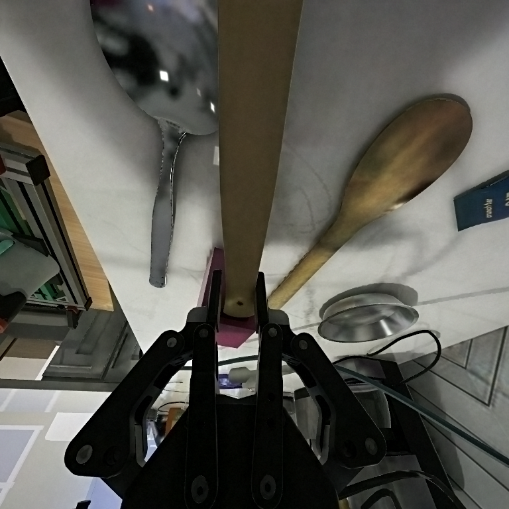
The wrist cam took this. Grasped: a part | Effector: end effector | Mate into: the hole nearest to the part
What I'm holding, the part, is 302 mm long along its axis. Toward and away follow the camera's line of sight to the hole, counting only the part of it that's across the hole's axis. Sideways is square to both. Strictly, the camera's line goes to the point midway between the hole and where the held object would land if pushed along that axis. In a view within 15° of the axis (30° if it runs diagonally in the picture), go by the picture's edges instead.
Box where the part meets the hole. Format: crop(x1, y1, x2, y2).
crop(190, 220, 330, 360)
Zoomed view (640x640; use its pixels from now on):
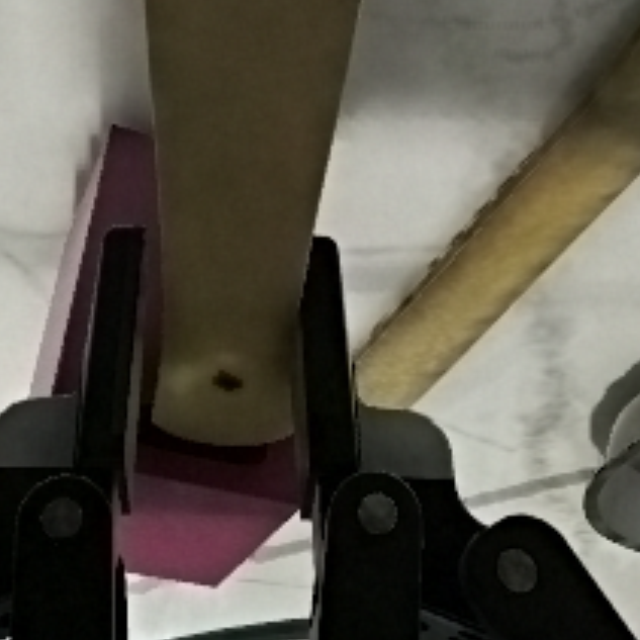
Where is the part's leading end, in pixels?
(223, 429)
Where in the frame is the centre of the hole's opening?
(197, 433)
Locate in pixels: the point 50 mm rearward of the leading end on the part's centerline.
(233, 276)
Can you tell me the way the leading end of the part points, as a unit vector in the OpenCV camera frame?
[-0.09, 0.65, 0.75]
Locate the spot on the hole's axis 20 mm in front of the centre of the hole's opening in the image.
(234, 384)
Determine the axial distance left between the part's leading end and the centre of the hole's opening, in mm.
3.1 mm
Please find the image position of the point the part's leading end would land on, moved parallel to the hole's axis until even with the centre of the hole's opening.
(217, 436)
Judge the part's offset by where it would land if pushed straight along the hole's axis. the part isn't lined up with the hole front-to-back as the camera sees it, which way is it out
back, away from the camera
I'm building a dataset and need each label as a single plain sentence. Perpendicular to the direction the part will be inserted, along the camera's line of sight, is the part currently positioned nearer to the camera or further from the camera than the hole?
It is positioned further from the camera.
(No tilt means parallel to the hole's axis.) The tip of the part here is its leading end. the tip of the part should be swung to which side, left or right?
left
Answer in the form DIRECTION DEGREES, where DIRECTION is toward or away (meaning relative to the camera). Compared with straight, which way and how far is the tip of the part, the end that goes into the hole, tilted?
away 10
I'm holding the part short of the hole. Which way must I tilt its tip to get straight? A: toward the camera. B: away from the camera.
A
